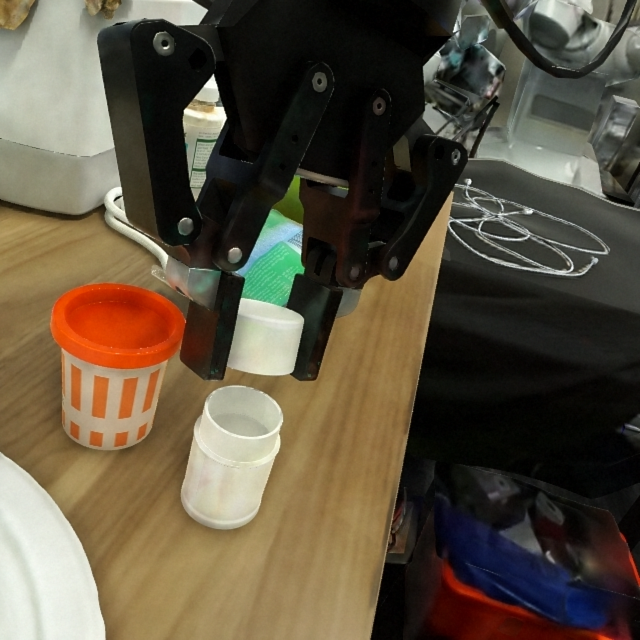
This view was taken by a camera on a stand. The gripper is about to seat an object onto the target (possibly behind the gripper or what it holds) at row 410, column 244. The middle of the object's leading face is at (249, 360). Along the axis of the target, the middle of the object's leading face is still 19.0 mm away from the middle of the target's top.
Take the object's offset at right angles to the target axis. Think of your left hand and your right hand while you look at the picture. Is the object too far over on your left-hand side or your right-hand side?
It's too far over on the left-hand side.
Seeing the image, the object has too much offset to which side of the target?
The left
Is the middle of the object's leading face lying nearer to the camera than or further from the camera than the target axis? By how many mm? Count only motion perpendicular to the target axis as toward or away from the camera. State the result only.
further, 4.9 mm
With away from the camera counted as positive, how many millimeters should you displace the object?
-4.9 mm
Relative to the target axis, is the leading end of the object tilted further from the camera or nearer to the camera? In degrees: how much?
nearer, 19.9°
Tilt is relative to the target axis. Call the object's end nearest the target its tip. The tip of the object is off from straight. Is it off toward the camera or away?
toward
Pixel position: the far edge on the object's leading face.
(253, 350)
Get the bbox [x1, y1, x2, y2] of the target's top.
[205, 384, 283, 438]
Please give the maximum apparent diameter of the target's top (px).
79 px
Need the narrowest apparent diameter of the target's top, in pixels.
51 px
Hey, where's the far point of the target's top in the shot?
(250, 386)
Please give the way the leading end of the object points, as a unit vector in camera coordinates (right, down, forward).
[-0.22, 0.96, 0.17]
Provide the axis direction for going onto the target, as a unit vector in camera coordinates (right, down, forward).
[-0.26, 0.83, 0.49]
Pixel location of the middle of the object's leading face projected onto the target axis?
(255, 369)
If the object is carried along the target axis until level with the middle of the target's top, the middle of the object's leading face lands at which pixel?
(239, 400)
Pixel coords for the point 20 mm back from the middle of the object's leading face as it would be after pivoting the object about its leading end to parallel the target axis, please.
(261, 314)
